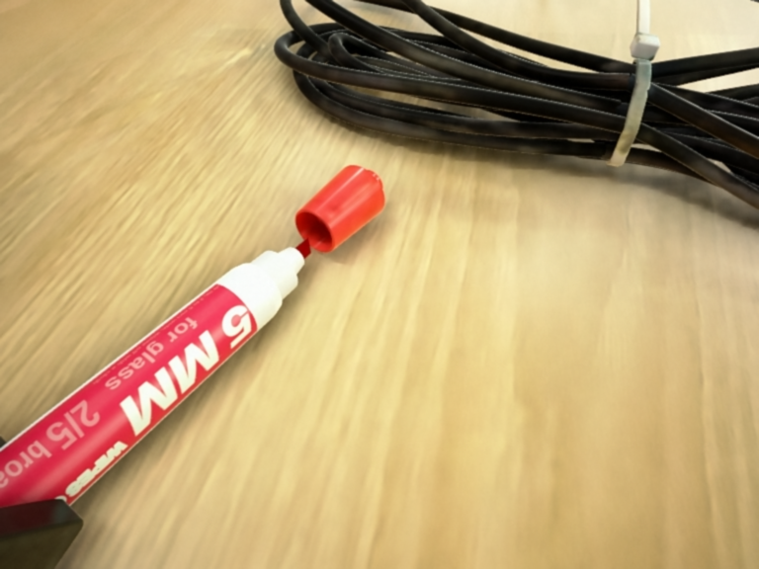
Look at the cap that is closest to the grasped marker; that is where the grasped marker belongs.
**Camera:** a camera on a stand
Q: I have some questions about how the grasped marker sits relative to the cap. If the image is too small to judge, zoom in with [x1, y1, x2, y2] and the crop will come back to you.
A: [230, 190, 360, 320]
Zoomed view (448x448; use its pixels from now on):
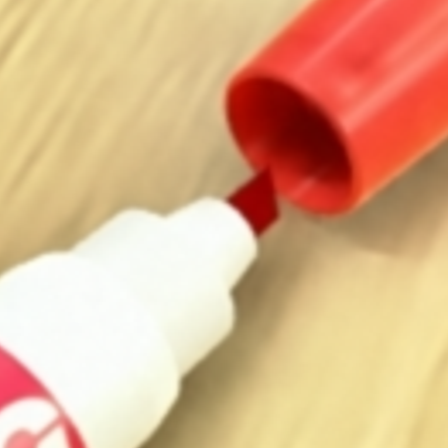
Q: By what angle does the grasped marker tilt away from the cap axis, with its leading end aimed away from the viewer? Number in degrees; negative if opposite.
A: 1
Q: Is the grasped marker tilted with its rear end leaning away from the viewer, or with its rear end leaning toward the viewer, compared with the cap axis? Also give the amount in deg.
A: Toward, 1°
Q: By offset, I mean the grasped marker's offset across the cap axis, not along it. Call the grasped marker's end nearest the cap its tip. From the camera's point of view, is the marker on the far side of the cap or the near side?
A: The far side
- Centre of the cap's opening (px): (290, 144)
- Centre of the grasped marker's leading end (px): (271, 179)
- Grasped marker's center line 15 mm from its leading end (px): (148, 282)
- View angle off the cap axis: 57°
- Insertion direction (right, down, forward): [0.57, -0.60, 0.56]
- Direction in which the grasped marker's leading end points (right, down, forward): [0.57, -0.59, 0.57]
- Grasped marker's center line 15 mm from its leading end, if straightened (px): (148, 284)
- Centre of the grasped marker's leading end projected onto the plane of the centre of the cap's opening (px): (290, 163)
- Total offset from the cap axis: 2.3 mm
